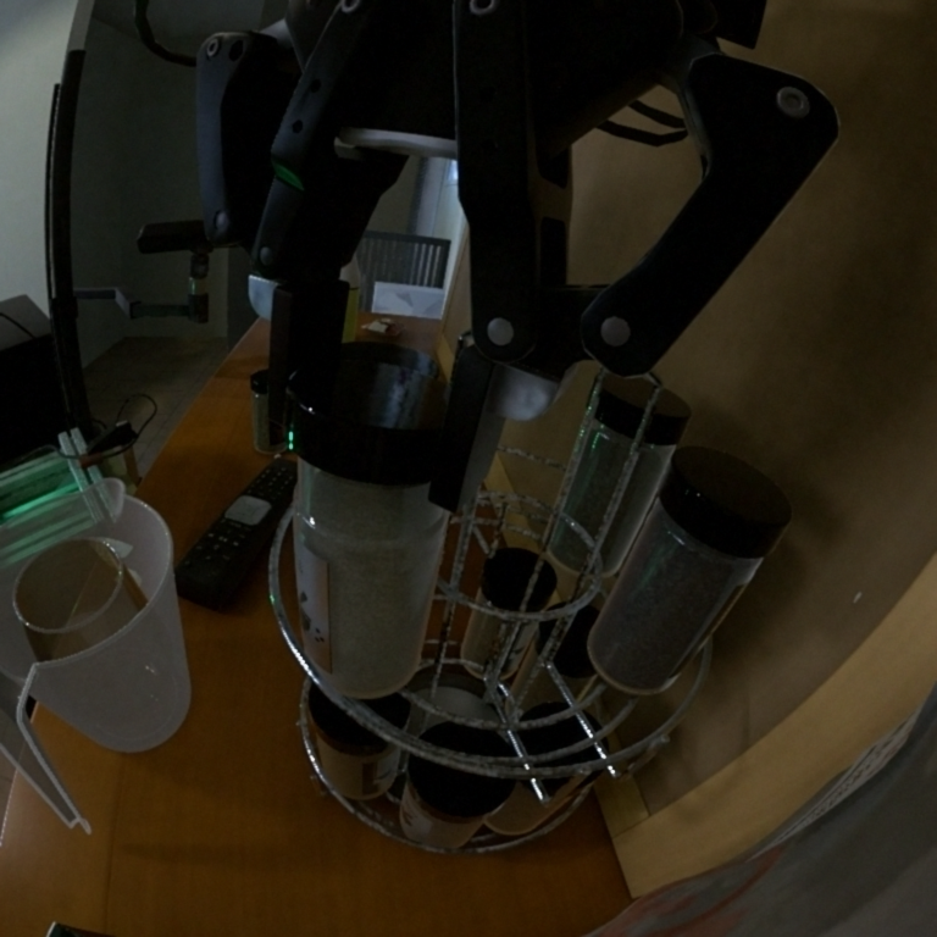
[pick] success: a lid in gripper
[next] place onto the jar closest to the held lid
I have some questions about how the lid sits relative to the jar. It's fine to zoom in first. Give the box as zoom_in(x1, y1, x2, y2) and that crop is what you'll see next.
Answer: zoom_in(260, 360, 520, 620)
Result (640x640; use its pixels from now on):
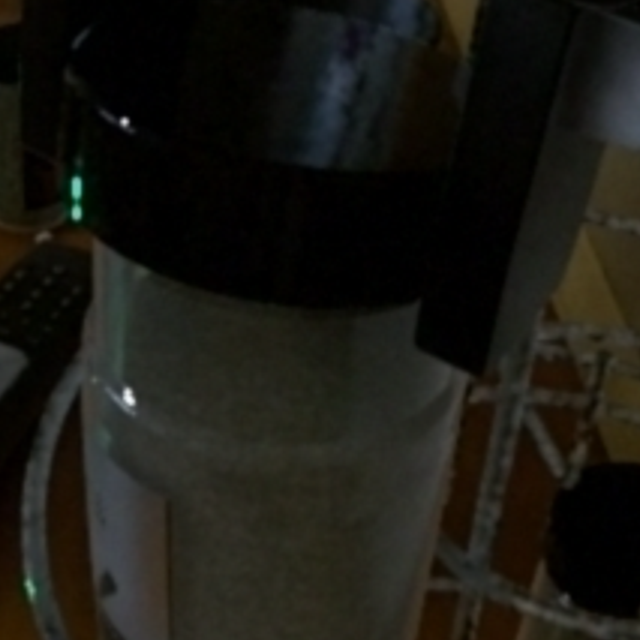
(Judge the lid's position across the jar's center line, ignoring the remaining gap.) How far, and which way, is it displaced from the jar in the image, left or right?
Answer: 1.2 mm left
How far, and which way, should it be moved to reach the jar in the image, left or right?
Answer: 1.2 mm right
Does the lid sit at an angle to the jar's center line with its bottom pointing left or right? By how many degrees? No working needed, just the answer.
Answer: Left, 4.3 degrees
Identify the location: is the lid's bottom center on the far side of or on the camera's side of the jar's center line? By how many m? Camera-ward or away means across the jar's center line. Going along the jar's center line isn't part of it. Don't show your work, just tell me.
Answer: Far side, 0.0019 m
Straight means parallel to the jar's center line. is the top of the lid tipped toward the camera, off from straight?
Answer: no
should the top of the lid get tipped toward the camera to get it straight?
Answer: yes
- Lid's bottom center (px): [277, 189]
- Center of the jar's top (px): [277, 322]
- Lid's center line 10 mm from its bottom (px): [294, 98]
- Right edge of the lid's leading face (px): [492, 224]
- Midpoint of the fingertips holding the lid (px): [277, 230]
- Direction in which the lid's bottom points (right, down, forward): [-0.24, 0.86, 0.45]
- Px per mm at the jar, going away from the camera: 5.5
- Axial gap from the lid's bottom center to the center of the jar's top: 0.0152 m
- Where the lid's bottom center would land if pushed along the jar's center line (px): [267, 311]
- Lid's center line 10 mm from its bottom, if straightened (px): [286, 100]
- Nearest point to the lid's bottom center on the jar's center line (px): [288, 199]
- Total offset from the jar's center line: 0.0022 m
